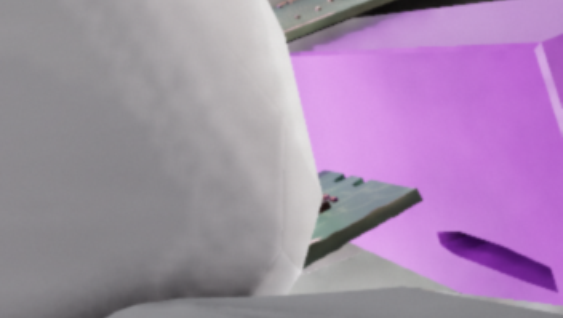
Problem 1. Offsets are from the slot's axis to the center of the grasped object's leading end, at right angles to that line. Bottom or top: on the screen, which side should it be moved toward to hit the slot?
bottom
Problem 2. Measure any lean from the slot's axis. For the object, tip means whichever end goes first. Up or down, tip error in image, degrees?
Up 9°
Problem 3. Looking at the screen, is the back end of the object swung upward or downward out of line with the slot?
downward
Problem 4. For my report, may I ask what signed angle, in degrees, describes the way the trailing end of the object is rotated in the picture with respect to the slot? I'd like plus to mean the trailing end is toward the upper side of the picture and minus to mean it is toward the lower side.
-9°
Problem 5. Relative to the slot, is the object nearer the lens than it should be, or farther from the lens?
Nearer
